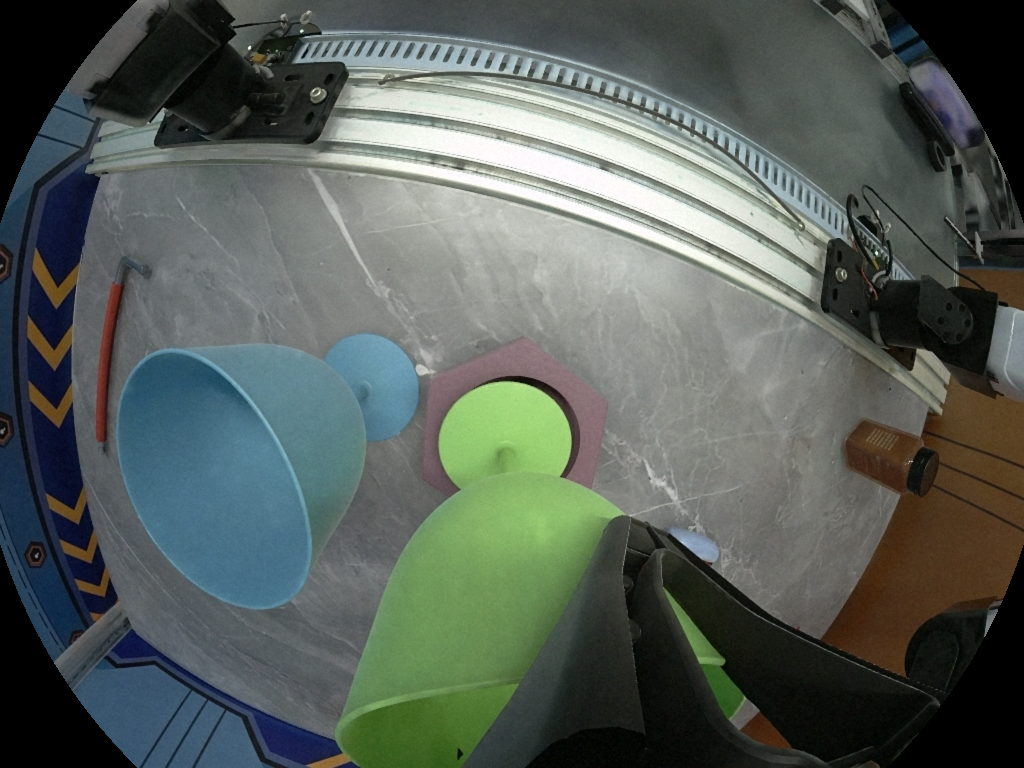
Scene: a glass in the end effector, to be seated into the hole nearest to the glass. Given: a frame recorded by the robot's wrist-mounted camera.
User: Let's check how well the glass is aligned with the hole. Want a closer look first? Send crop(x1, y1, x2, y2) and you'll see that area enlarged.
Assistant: crop(270, 320, 710, 760)
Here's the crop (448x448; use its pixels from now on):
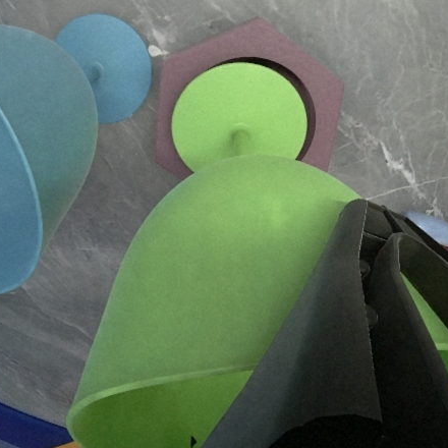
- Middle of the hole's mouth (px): (248, 125)
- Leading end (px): (239, 128)
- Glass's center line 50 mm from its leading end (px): (245, 174)
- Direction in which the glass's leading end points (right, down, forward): [-0.07, -0.24, 0.97]
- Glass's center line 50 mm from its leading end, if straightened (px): (243, 167)
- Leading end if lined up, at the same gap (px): (248, 128)
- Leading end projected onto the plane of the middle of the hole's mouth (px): (239, 125)

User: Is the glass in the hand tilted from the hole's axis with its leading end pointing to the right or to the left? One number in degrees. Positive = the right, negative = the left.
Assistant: -1

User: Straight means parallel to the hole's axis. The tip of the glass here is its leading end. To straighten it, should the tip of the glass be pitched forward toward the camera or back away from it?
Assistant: The tip should be pitched back away from the camera.

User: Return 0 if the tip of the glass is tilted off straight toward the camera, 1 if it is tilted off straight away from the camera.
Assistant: 0

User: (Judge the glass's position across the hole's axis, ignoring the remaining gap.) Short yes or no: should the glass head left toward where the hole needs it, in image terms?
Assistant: No
